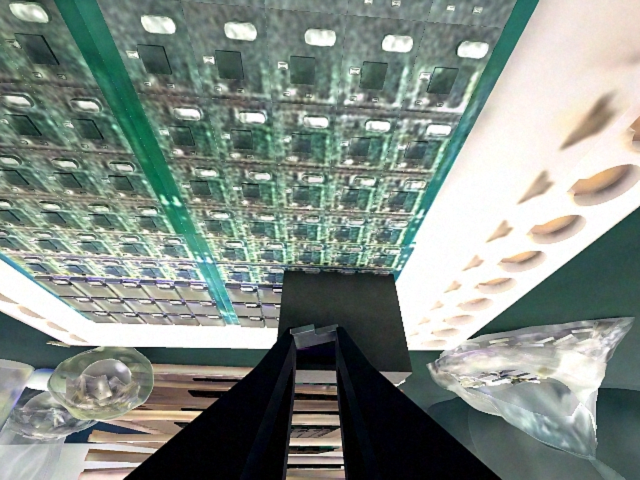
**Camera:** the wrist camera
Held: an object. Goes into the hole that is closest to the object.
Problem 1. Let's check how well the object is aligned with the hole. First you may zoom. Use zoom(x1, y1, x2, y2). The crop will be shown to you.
zoom(270, 300, 390, 420)
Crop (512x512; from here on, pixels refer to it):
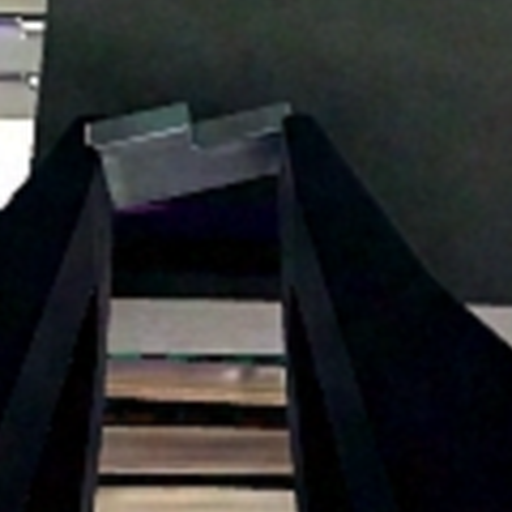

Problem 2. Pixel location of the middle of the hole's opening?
[212, 238]

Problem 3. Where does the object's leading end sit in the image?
[196, 179]

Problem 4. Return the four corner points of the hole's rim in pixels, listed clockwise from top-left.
[108, 204], [316, 208], [319, 272], [104, 268]

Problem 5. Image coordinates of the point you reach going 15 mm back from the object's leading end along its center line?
[193, 133]

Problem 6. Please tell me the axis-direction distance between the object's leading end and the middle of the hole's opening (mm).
11 mm

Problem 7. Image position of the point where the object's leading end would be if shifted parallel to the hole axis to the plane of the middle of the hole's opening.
[191, 215]

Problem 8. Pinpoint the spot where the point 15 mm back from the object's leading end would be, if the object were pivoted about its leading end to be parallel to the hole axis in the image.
[203, 123]

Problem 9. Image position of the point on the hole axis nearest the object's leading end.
[218, 203]

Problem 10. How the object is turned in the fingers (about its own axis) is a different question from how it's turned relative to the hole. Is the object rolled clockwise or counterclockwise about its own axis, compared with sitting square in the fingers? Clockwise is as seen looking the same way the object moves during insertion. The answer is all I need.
Counterclockwise

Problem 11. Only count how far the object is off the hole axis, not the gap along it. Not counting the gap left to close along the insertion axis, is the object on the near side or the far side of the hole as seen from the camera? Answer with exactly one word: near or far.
far

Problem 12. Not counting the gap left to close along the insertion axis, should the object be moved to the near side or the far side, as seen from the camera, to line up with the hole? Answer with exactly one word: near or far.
near

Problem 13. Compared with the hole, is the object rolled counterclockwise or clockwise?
Counterclockwise

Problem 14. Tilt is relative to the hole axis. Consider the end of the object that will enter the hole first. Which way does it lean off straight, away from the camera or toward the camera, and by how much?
Away from the camera, 4°

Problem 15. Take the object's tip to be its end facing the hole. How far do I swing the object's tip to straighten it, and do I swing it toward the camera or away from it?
4°, toward the camera

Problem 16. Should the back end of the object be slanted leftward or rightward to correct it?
It should be slanted rightward.

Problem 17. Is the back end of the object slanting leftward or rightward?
It slants leftward.
